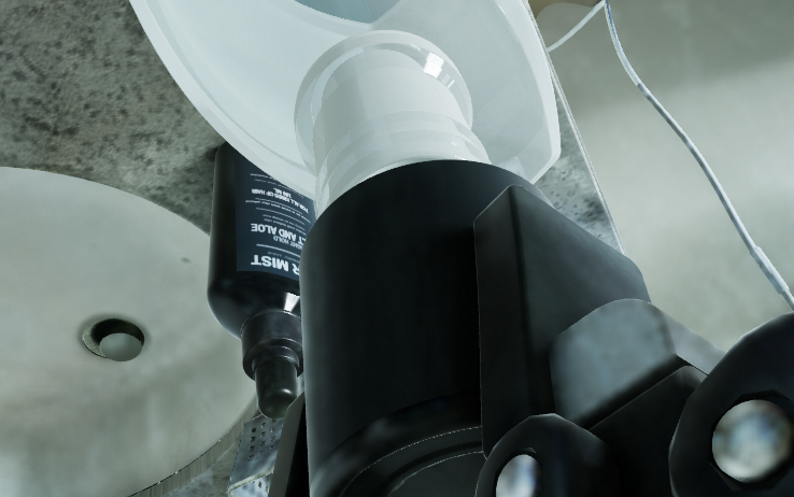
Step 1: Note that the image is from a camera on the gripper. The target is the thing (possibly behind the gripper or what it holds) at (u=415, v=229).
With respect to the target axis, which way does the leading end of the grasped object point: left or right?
Right
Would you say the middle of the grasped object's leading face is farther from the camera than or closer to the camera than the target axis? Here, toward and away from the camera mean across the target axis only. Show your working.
Leading end at (431, 263), target at (415, 229)
Gap along the axis ≈ 24.9 mm
Pushed straight on, it lands at (403, 175)
Its miss has a component of 55.0 px closer to the camera
Scale that way ≈ 4.27 px/mm
Offset = 55.0 / 4.27 = 12.9 mm
So: Closer
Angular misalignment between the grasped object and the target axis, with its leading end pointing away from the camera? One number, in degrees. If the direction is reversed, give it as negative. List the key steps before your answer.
Leading end at (431, 263)
30 mm back along its center line: (464, 430)
If it were straight, that would be at (479, 416)
The difference has a component of 10.2 px farther from the camera
At about 4.7 px/mm, that's 10.2 / 4.7 = 2.2 mm
Its rear end leans asin(2.2 / 30) = 4° that way, so its leading end points closer to the camera
So: -4
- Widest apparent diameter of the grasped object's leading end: 266 px
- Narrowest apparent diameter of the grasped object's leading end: 184 px
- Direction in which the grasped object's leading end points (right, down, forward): [-0.10, -0.71, 0.70]
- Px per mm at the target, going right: 5.2
